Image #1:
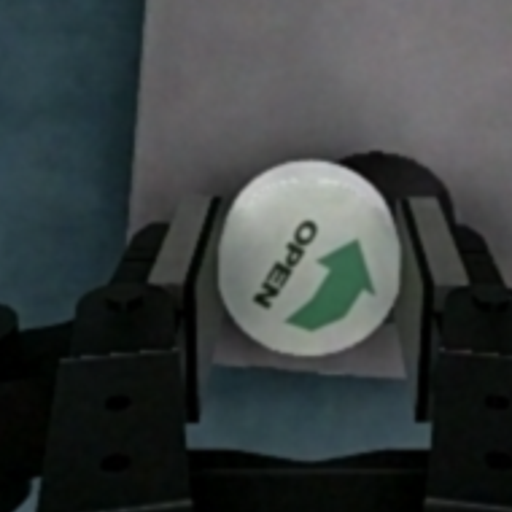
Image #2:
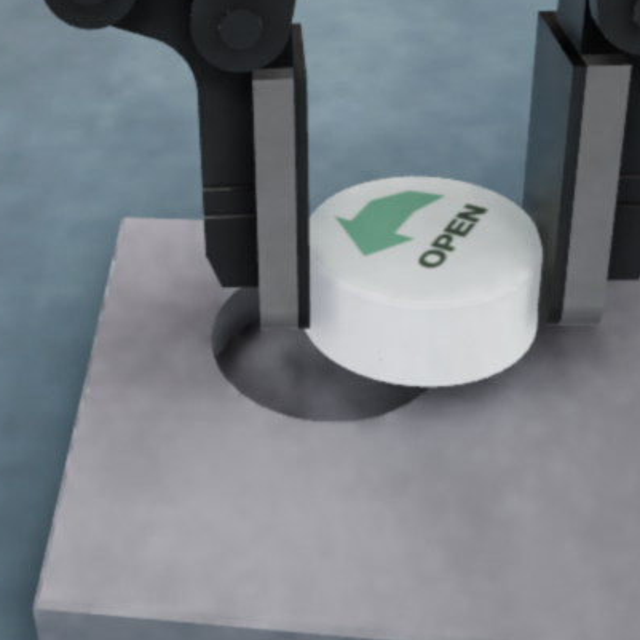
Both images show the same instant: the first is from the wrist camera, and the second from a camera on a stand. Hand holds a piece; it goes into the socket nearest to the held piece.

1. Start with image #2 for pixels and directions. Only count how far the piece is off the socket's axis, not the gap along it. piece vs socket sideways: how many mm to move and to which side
12.3 mm, left

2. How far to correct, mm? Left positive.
12.3 mm

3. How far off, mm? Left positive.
-12.3 mm

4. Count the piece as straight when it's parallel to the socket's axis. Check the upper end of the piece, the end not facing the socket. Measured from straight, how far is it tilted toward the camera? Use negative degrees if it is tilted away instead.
-6°

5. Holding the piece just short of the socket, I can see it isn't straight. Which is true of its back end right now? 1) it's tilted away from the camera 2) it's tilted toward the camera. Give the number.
1
